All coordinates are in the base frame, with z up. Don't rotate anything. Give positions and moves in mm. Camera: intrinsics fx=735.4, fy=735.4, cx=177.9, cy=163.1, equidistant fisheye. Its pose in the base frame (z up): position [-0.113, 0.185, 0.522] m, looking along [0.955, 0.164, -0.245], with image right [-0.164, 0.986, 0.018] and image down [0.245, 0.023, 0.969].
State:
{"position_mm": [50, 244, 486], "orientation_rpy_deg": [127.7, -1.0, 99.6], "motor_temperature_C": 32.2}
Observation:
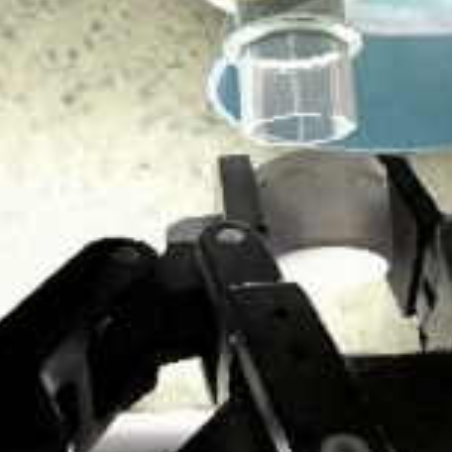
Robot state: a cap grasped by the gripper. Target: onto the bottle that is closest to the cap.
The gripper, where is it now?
[50, 244, 486]
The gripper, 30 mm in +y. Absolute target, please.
[50, 274, 486]
